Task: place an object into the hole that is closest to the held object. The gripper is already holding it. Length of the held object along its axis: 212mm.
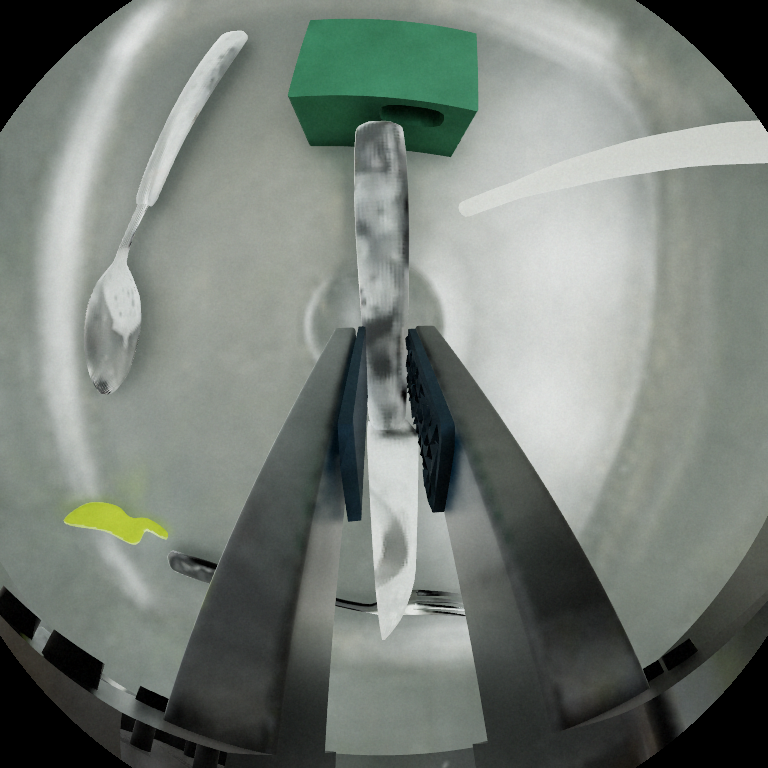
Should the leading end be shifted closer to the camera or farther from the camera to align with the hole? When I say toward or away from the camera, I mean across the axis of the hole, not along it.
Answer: Closer
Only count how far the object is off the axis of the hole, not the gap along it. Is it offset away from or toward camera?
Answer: Away
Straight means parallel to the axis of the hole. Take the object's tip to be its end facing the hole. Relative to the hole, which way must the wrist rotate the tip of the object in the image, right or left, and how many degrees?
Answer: Right, 6 degrees
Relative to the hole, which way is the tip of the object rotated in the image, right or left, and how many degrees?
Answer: Left, 6 degrees
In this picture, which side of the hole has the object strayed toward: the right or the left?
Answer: It has strayed toward the left.
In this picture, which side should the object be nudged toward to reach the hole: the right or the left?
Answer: It should be nudged toward the right.
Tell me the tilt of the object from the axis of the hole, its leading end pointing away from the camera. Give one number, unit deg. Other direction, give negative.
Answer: 4
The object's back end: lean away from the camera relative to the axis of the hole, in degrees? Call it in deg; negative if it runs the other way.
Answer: -4
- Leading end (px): (379, 124)
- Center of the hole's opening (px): (411, 116)
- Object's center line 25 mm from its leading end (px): (381, 186)
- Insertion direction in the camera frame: [0.09, -0.96, -0.25]
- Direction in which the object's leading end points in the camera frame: [-0.02, -0.98, -0.19]
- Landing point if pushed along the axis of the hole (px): (380, 117)
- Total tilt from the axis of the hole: 8 deg
